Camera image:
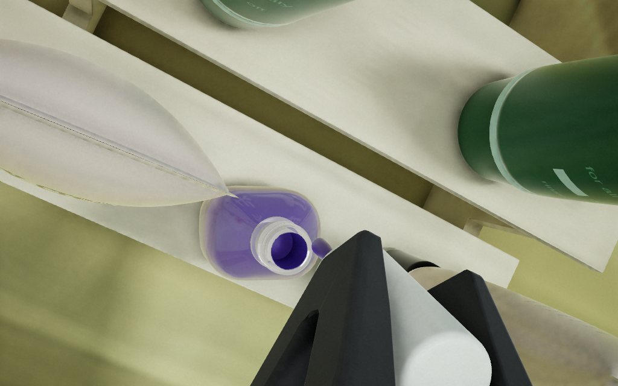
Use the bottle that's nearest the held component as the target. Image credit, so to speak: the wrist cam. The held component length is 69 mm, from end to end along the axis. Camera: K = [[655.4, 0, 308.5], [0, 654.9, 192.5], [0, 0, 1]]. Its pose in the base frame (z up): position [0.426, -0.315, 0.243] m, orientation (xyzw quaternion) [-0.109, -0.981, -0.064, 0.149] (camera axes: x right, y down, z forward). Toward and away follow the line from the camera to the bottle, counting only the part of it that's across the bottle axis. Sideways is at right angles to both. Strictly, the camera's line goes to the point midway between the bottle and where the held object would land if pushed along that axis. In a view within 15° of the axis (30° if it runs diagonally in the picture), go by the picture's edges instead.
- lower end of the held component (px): x=318, y=244
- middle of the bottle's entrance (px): x=289, y=251
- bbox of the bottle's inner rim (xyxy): [271, 232, 307, 269]
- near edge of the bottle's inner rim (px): x=274, y=242
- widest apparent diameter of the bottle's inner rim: 37 px
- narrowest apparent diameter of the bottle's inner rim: 35 px
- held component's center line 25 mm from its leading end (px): x=350, y=278
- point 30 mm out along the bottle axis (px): x=331, y=277
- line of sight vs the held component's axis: 22.1 degrees
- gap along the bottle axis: 6 mm
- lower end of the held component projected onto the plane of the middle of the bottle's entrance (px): x=310, y=240
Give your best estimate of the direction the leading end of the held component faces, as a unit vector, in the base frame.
[-0.08, -0.09, -0.99]
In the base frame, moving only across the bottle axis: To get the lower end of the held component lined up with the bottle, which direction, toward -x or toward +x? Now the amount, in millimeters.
6 mm +x
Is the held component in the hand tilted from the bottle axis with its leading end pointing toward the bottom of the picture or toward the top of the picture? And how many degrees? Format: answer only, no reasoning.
7.1 degrees up
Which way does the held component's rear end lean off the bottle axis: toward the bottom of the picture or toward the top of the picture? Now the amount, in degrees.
7.1 degrees down
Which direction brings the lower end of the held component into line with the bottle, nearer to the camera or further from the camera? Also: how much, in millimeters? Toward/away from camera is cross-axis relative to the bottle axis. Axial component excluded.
3 mm nearer
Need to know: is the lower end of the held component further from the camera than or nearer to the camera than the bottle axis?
further
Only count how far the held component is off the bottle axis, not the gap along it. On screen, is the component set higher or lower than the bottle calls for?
higher
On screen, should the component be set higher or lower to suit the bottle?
lower
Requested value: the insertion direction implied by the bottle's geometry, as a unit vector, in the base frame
[0.00, 0.00, -1.00]
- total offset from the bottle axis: 6 mm
